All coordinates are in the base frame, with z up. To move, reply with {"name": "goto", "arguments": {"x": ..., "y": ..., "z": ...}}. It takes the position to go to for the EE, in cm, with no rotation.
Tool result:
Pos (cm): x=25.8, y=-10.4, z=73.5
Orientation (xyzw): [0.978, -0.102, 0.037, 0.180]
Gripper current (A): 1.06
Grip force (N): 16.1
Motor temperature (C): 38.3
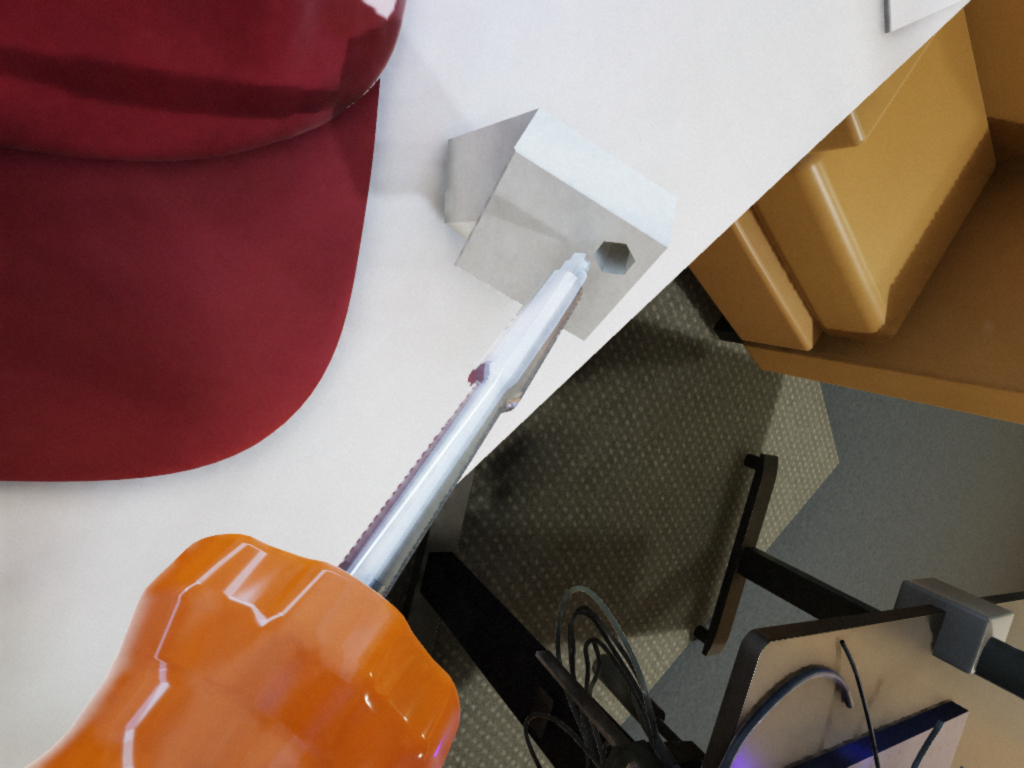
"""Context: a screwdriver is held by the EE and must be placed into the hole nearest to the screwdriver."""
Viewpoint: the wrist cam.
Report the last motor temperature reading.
38.3 C
